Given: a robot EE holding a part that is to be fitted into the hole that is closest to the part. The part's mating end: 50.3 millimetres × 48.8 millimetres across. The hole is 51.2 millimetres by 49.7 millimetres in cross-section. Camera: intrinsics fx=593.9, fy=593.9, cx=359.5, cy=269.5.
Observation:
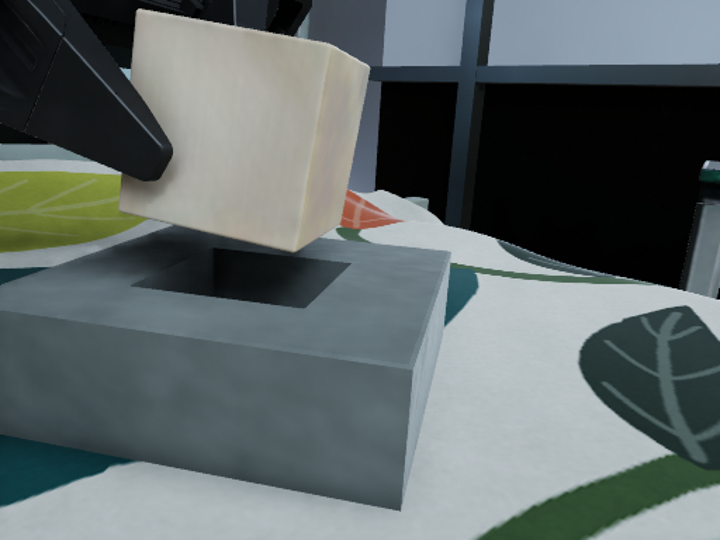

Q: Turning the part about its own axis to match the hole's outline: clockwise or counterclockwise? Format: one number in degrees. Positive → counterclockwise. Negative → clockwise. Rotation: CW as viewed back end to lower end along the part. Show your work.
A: Across its lower end, its midline runs from (163, 201) to (321, 238)
Matched to the hole, that would run from (164, 201) to (321, 238)
So it's rolled about 1° counterclockwise
Answer: -1

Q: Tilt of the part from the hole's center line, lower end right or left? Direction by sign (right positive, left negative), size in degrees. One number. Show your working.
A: Lower end at (241, 219)
50 mm back along its center line: (265, 42)
If it were straight, that would be at (241, 39)
The difference has a component of 24.0 px right
At about 3.72 px/mm, that's 24.0 / 3.72 = 6.5 mm
Its back end leans asin(6.5 / 50) = 7° that way, so its lower end points left
Answer: -7
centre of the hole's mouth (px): (251, 273)
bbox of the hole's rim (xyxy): [129, 247, 351, 309]
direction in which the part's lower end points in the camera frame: [-0.19, 0.95, 0.26]
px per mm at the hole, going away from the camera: 0.9
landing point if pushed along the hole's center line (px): (241, 273)
